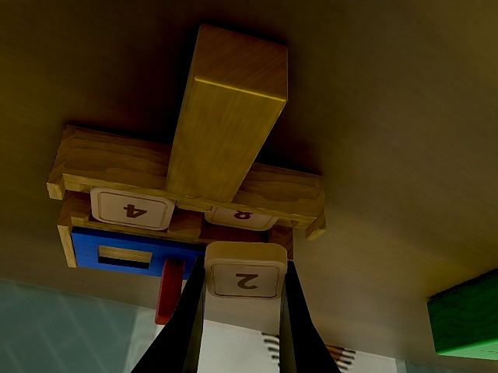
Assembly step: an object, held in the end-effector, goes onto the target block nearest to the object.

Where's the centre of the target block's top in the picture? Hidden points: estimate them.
[244, 213]
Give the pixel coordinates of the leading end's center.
[246, 263]
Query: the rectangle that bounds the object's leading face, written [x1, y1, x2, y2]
[205, 239, 288, 283]
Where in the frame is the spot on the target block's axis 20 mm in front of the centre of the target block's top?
[241, 263]
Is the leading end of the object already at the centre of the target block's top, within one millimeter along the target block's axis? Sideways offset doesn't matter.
No
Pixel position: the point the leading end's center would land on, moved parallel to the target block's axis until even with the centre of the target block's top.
[248, 214]
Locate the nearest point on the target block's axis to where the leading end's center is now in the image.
[241, 262]
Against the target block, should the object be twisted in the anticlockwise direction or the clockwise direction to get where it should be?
clockwise
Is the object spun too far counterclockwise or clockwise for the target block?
Counterclockwise
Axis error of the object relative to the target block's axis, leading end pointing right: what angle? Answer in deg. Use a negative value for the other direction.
0
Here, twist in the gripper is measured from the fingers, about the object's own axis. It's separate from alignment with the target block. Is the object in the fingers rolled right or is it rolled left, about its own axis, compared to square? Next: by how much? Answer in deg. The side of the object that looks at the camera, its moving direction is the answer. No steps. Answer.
2° left
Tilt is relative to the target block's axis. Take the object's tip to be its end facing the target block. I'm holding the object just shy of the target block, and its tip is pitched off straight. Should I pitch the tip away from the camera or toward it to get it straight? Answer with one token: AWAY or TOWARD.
TOWARD
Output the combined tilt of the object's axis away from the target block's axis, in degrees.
11
